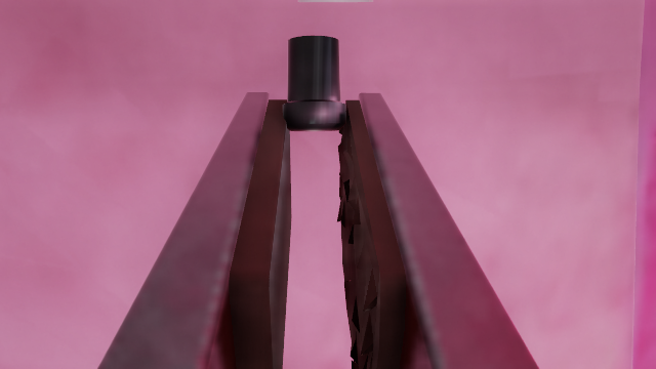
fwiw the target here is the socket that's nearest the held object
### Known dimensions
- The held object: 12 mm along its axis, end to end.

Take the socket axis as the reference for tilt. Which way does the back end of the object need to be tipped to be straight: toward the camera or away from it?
The back end needs to be tipped away from the camera.

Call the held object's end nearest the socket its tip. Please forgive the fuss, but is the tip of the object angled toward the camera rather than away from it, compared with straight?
No

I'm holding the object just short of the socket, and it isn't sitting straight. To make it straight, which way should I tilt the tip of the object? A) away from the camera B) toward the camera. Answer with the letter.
B

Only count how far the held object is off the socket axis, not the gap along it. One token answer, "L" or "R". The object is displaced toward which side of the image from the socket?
L

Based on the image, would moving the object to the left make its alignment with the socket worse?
Yes

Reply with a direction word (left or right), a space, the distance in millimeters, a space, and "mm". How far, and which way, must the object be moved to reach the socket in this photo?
right 3 mm
